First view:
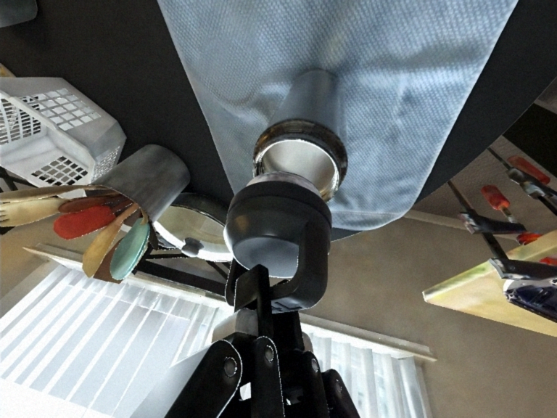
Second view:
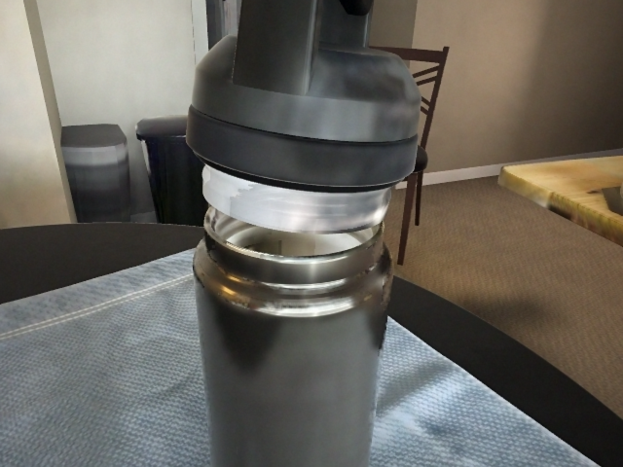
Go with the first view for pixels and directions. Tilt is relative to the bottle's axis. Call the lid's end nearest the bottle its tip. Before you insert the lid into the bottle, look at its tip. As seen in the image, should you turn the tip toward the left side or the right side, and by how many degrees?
The right side, 5 degrees
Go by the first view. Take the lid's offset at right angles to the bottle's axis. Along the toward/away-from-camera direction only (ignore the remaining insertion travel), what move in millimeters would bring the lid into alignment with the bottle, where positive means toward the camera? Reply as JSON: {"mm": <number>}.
{"mm": 15.9}
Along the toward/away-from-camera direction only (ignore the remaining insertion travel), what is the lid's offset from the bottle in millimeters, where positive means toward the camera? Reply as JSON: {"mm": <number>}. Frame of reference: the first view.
{"mm": -15.9}
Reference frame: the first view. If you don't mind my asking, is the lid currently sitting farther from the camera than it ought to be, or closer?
farther
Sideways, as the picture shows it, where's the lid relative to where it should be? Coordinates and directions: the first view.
Too far left
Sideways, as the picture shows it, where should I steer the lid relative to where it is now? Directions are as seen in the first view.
Further right
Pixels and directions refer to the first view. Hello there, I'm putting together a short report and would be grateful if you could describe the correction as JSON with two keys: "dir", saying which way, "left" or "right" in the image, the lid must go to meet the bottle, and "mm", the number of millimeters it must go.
{"dir": "right", "mm": 4.8}
